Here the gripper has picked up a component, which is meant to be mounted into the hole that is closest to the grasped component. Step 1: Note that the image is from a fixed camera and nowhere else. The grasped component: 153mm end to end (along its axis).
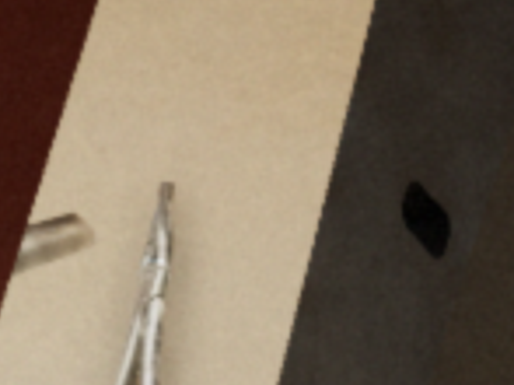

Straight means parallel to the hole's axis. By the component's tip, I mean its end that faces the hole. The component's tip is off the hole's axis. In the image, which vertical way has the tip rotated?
Up
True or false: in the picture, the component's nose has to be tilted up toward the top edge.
False
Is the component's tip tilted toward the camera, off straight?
No.
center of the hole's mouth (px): (425, 219)
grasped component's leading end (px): (87, 228)
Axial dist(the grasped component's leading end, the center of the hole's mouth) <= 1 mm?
no
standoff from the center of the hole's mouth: 28.8 mm
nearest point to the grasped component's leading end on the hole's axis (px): (82, 252)
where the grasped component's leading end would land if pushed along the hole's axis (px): (433, 197)
